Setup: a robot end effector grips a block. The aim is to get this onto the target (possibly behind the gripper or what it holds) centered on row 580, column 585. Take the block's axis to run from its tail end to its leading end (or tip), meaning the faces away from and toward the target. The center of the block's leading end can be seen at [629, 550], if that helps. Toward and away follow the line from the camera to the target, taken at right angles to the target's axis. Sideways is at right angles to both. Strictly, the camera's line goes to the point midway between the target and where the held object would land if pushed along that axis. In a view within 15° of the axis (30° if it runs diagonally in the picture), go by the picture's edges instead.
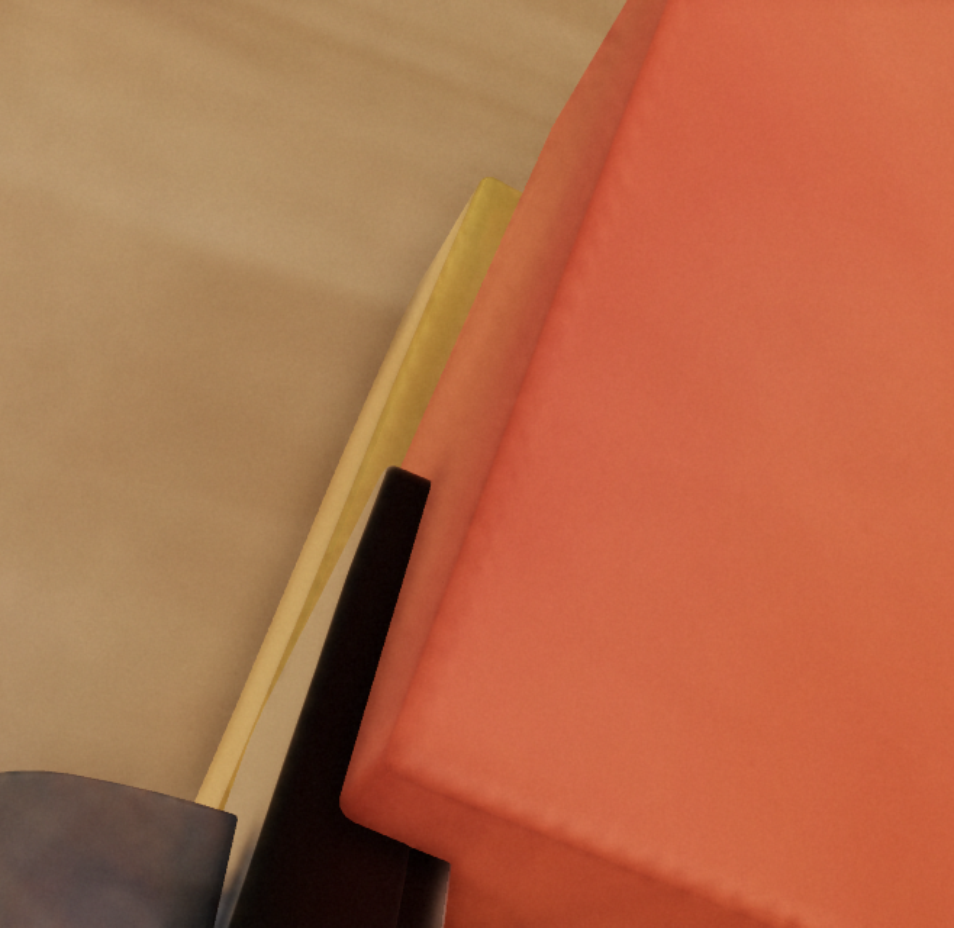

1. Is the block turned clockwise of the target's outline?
Yes.
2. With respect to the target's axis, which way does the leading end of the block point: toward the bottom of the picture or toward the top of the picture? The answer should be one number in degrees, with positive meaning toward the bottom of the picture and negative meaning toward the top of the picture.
1
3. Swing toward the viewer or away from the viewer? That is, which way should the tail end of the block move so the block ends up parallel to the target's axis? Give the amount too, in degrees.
0 degrees
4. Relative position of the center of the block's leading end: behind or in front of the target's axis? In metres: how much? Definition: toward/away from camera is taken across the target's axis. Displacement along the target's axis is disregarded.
Behind, 0.0025 m
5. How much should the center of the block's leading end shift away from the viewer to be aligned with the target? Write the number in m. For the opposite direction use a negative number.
-0.0025
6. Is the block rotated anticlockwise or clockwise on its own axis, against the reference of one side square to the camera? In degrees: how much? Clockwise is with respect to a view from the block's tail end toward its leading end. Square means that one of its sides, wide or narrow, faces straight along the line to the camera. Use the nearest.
Anticlockwise, 24 degrees
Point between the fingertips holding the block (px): [620, 712]
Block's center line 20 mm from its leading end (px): [762, 416]
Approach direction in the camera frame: [-0.48, 0.48, 0.73]
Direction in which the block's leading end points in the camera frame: [-0.47, 0.49, 0.74]
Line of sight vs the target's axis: 36 degrees
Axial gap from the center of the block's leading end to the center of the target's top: 0.0033 m
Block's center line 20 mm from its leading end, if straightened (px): [767, 418]
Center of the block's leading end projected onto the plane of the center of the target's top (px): [610, 568]
